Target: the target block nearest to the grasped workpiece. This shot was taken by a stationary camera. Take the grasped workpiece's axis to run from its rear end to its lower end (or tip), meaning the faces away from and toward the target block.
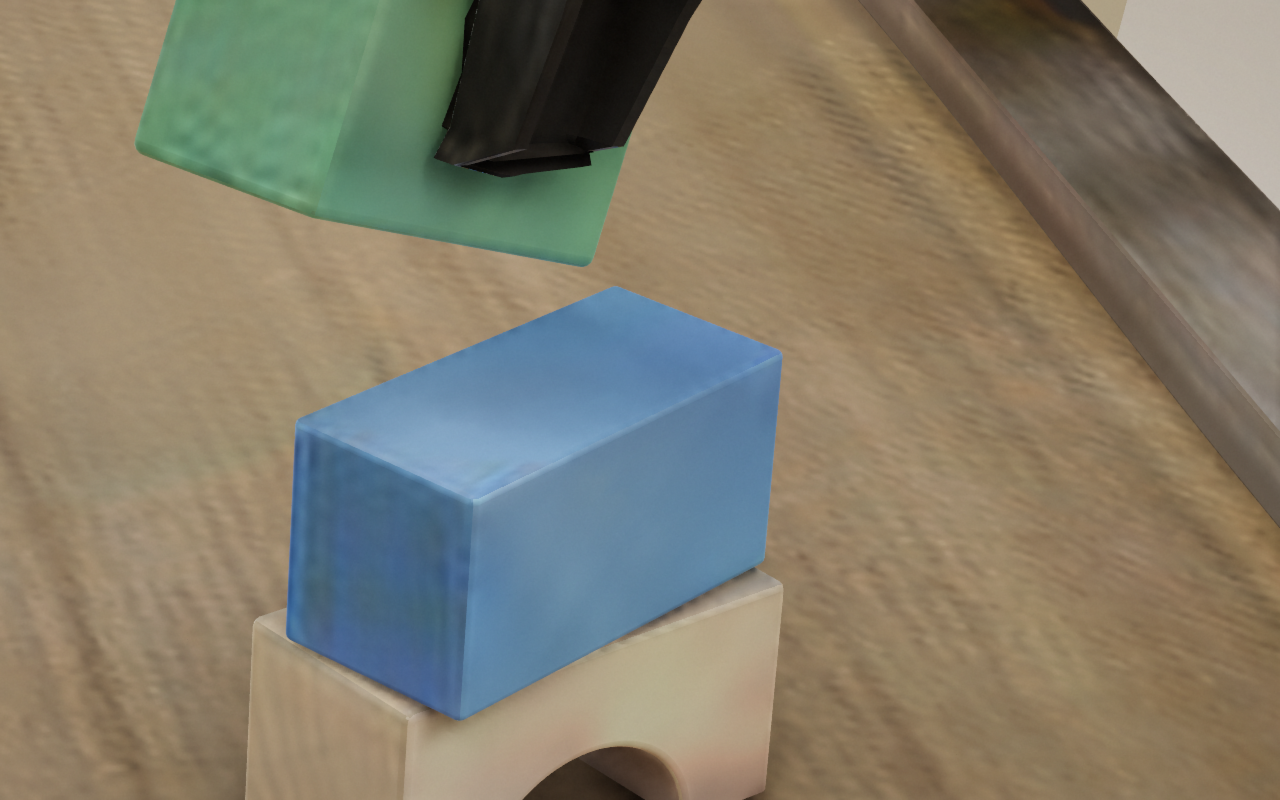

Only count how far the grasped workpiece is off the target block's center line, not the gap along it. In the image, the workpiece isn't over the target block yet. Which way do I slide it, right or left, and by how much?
Right, 22 mm
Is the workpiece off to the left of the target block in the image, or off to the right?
It's off to the left.
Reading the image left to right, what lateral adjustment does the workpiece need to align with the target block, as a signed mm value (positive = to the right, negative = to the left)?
+22 mm
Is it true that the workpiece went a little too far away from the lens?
Yes
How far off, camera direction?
10 mm too far from the camera.
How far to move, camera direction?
10 mm toward the camera.
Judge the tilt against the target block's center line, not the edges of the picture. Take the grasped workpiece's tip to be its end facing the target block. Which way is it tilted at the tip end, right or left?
left
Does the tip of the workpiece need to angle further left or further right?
Further right
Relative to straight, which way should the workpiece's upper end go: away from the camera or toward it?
Its upper end should go toward the camera.
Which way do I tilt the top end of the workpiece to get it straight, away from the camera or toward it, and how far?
Toward the camera, 19.0 degrees
